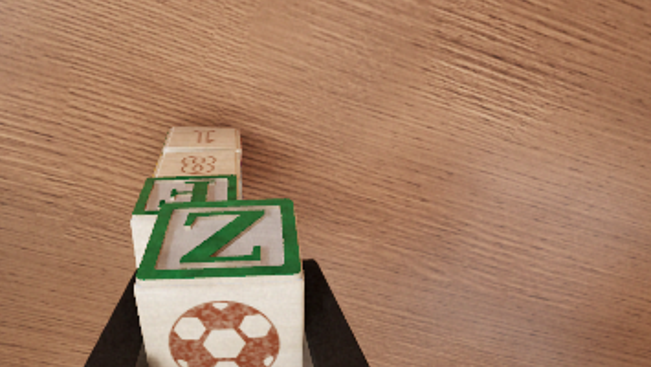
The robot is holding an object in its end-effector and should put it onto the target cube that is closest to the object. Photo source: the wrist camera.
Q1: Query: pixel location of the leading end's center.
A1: [231, 256]
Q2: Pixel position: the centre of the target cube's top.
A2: [188, 261]
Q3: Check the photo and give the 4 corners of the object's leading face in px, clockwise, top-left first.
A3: [160, 202], [294, 197], [295, 304], [176, 308]
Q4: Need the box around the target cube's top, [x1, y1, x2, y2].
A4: [128, 211, 243, 308]
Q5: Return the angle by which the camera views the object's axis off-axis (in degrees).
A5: 33.3 degrees
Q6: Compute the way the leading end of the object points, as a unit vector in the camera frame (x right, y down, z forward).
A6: [-0.02, -0.47, 0.88]
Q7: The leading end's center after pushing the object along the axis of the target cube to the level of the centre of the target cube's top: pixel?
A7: [230, 215]
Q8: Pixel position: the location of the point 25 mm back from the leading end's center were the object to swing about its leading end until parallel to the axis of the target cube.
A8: [233, 321]
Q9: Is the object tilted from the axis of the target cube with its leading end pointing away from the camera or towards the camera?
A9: towards
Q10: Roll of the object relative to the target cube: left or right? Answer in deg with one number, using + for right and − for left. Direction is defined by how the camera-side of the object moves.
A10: -1.5
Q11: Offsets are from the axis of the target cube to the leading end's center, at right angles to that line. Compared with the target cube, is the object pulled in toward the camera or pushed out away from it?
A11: Pulled in
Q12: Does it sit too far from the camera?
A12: No.
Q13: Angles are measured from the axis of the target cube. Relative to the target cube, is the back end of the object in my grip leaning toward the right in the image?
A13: No
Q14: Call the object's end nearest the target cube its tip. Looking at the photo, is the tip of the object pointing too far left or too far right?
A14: It's pointing too far right.
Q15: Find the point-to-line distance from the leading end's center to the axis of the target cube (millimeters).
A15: 18.6 mm
